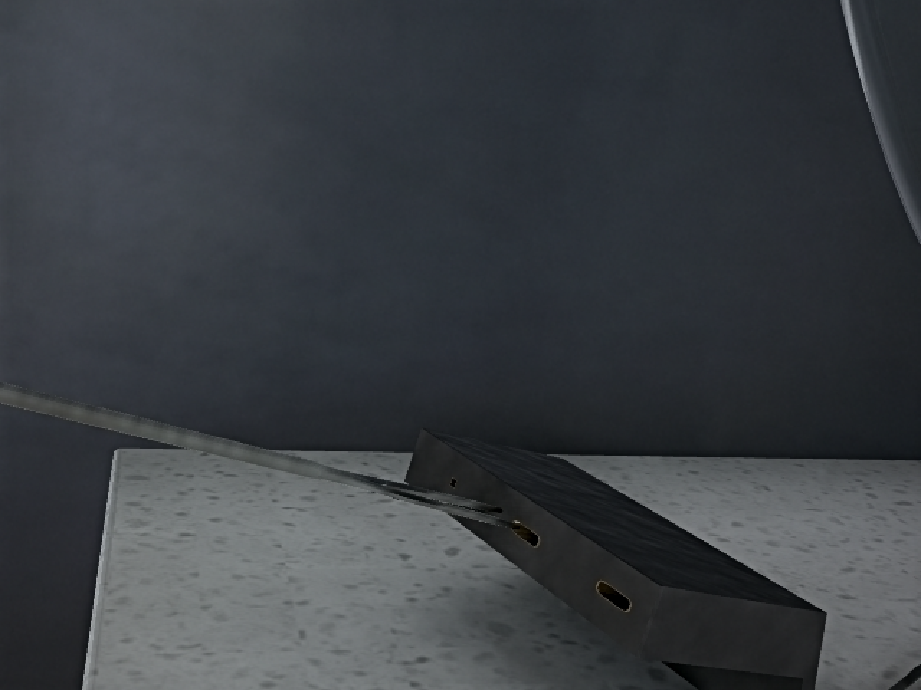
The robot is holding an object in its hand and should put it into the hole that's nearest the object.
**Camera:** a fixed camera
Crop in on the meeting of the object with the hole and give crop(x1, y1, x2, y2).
crop(350, 420, 580, 650)
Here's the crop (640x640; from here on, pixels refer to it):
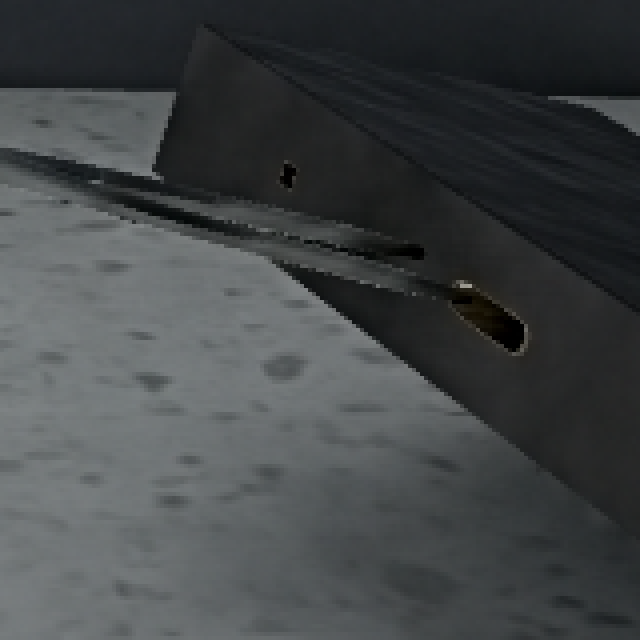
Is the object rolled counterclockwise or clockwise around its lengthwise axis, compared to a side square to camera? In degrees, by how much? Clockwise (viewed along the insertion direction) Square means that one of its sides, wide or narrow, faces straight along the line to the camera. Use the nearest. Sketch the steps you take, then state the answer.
Across its leading end, its midline runs from x=441, y=281 to x=447, y=269
Square to the camera, that would run from x=442, y=282 to x=445, y=268
So it's rolled about 19° clockwise
Final answer: Clockwise, 19°
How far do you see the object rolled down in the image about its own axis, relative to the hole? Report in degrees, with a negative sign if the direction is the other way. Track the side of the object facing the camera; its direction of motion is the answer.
6
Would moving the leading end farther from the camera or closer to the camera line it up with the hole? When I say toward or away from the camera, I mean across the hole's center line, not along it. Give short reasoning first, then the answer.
Leading end at x=444, y=275, hole at x=488, y=317
Gap along the axis ≈ 2.2 mm
Pushed straight in, it lands at x=474, y=281
Its miss has a component of 19.7 px farther from the camera
Scale that way ≈ 9.97 px/mm
Offset = 19.7 / 9.97 = 2.0 mm
Final answer: Closer
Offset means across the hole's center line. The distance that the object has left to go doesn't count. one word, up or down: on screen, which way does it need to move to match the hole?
down
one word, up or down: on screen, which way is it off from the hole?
up
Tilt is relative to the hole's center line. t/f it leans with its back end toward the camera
true
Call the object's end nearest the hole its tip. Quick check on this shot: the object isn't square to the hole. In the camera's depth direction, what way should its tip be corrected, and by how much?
Toward the camera, 2°
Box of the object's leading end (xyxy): [415, 245, 473, 306]
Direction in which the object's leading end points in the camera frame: [0.80, 0.27, 0.54]
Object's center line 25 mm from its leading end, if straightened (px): x=80, y=208
